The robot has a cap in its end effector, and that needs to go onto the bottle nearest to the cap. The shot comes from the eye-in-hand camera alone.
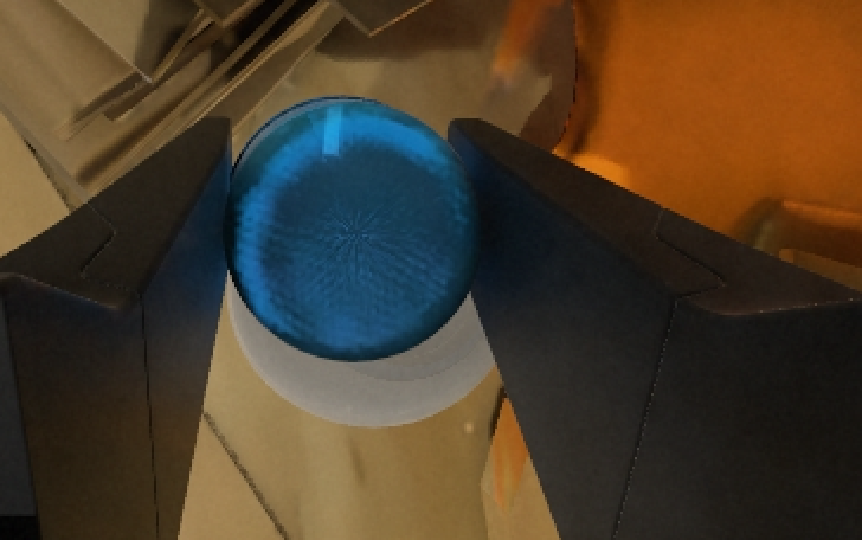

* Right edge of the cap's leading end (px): [456, 211]
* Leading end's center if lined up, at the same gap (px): [424, 281]
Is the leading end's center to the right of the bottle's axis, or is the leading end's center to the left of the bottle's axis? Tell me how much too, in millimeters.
11.2 mm left
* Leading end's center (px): [339, 211]
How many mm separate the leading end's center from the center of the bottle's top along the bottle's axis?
Unclear when looking along the axis: probably 8 to 21 mm. A side view would help.
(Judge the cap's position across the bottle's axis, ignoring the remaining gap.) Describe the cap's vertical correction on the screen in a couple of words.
Move it down
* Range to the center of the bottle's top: 12.5 cm
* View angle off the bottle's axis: 10 degrees
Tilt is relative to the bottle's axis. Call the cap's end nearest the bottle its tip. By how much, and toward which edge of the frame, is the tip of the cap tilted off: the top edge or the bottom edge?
12° toward the top edge
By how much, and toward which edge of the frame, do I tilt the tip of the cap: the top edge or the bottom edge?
12° toward the bottom edge
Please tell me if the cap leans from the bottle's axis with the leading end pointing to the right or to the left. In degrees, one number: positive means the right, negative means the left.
-1
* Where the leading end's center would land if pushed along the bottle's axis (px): [330, 215]
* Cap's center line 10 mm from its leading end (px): [349, 224]
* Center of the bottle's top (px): [405, 277]
